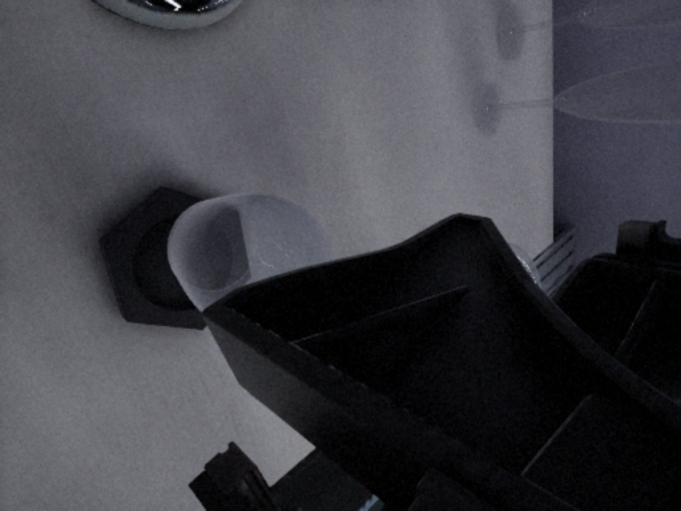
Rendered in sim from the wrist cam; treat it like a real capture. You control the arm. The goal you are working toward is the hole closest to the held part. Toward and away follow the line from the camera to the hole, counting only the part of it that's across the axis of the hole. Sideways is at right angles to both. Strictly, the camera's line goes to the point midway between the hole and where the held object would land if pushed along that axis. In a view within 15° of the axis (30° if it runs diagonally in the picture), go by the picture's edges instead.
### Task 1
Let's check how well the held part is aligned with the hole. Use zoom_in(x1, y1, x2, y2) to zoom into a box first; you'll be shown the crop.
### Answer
zoom_in(50, 100, 300, 350)
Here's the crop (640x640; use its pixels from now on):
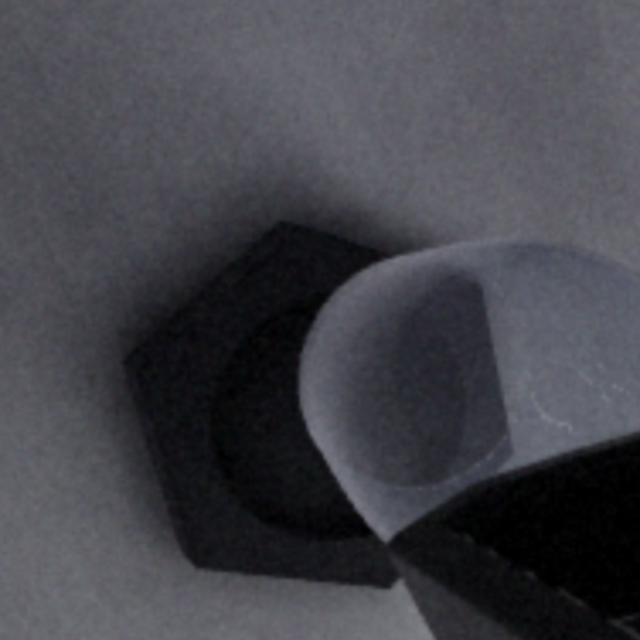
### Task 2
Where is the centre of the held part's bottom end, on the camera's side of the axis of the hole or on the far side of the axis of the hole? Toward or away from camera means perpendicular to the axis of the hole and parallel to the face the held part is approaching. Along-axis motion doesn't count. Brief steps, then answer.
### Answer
Leading end at [422, 375], hole at [348, 418]
Gap along the axis ≈ 16.4 mm
Pushed straight in, it lands at [397, 365]
Its miss has a component of 18.9 px away from the camera
Scale that way ≈ 3.61 px/mm
Offset = 18.9 / 3.61 = 5.2 mm
=> far side
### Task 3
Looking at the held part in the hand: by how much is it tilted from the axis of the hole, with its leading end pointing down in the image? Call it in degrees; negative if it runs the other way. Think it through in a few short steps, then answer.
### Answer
Leading end at [422, 375]
50 mm back along its center line: [517, 414]
If it were straight, that would be at [518, 413]
The difference has a component of 1.9 px down in the image
At about 4.54 px/mm, that's 1.9 / 4.54 = 0.4 mm
Its rear end leans asin(0.4 / 50) = 0° that way
=> 0
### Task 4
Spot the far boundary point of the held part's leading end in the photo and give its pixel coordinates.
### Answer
[517, 421]
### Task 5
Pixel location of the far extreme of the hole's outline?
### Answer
[453, 463]
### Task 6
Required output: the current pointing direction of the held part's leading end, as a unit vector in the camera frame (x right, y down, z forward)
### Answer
[-0.64, -0.19, 0.74]
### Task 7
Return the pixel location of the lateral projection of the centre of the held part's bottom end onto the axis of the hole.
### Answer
[372, 430]
